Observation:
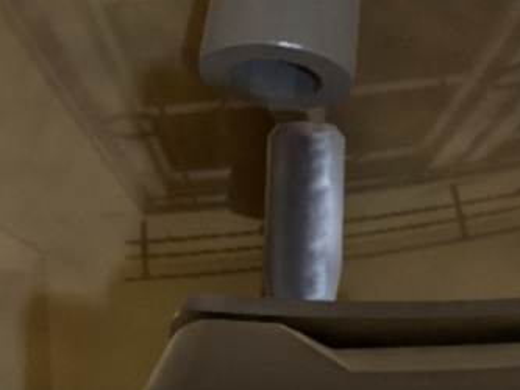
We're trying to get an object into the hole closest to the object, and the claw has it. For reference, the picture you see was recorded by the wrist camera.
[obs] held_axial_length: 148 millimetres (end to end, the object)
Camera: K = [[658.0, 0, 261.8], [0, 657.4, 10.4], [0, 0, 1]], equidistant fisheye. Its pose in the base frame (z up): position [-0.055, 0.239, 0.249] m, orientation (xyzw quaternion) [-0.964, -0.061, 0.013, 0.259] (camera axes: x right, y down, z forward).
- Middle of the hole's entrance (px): (275,79)
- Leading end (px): (306,125)
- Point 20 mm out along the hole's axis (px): (264,165)
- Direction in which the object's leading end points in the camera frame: [0.03, -0.95, 0.30]
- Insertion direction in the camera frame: [0.12, -0.86, 0.50]
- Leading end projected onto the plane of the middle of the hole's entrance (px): (310,90)
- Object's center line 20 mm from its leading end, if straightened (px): (297,213)
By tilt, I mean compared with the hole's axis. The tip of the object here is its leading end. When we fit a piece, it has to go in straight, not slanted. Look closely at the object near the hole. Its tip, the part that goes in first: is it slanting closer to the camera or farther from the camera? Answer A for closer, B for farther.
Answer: A
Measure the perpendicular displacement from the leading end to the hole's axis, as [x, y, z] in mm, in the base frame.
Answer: [-8.1, 0.0, 3.4]
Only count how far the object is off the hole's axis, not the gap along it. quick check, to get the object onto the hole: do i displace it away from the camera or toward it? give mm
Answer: toward the camera, 3 mm
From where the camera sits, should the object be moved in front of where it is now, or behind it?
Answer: in front
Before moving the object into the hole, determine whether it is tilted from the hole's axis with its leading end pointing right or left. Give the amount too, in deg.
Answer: 5.3 degrees left
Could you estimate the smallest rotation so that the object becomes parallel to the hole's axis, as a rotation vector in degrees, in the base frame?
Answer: [-13, 0, -5]
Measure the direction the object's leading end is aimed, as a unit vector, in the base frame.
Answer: [-0.09, 0.97, 0.22]
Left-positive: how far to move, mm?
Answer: 8 mm
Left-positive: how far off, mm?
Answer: -8 mm
